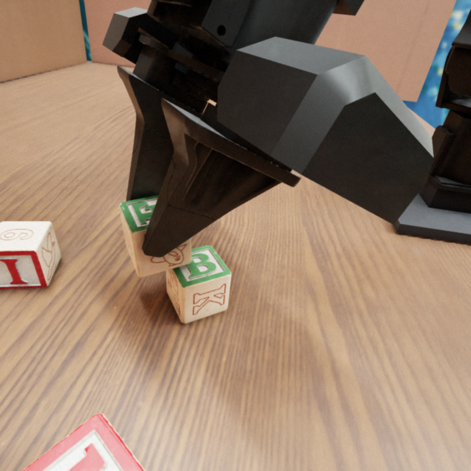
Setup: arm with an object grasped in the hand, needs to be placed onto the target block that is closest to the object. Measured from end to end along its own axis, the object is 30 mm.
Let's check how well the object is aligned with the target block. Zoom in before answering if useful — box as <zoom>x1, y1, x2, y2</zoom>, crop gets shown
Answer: <zoom>60, 180, 270, 390</zoom>
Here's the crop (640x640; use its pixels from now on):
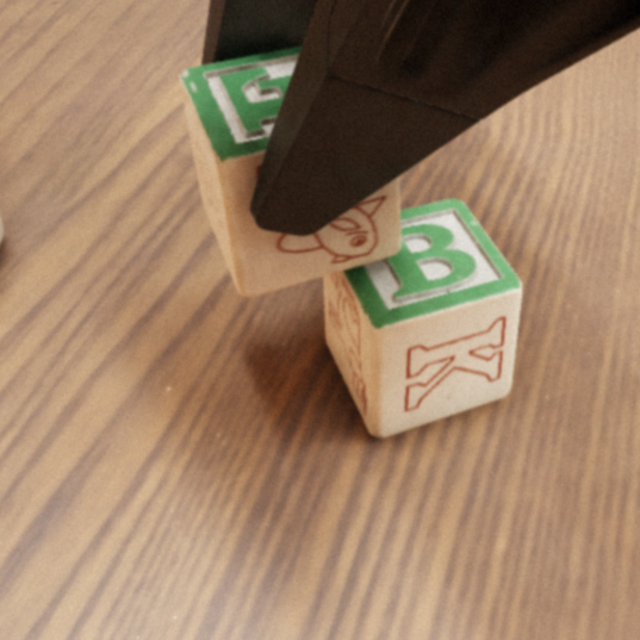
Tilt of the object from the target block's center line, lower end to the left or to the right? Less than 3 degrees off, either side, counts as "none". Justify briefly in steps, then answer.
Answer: Lower end at [300, 227]
10 mm back along its center line: [295, 185]
If it were straight, that would be at [298, 185]
The difference has a component of 2.4 px to the left
At about 5.62 px/mm, that's 2.4 / 5.62 = 0.4 mm
Its rear end leans asin(0.4 / 10) = 2° that way, so its lower end points to the right
=> none
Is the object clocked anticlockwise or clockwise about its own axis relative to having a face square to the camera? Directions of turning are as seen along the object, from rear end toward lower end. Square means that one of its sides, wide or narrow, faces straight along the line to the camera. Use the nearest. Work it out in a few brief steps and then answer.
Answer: Across its lower end, its midline runs from [220, 249] to [375, 207]
Square to the camera, that would run from [218, 237] to [380, 218]
So it's rolled about 13° anticlockwise
=> Anticlockwise
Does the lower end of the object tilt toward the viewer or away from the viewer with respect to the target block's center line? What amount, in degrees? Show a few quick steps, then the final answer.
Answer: Lower end at [300, 227]
10 mm back along its center line: [295, 185]
If it were straight, that would be at [298, 185]
The difference has a component of 0.7 px toward the viewer
At about 3.26 px/mm, that's 0.7 / 3.26 = 0.2 mm
Its rear end leans asin(0.2 / 10) = 1° that way, so its lower end points away from the viewer
=> 1 degree away
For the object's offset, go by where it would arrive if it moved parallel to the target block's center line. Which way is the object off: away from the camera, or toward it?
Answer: away
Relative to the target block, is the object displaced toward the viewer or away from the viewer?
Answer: Away from the viewer
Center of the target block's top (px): [420, 255]
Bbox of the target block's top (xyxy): [317, 193, 528, 330]
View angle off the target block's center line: 50 degrees
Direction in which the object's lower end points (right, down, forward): [-0.05, 0.80, 0.60]
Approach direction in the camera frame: [-0.09, 0.81, 0.57]
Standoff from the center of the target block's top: 2.3 mm
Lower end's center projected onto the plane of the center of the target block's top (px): [301, 237]
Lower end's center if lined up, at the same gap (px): [421, 246]
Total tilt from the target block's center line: 3 degrees
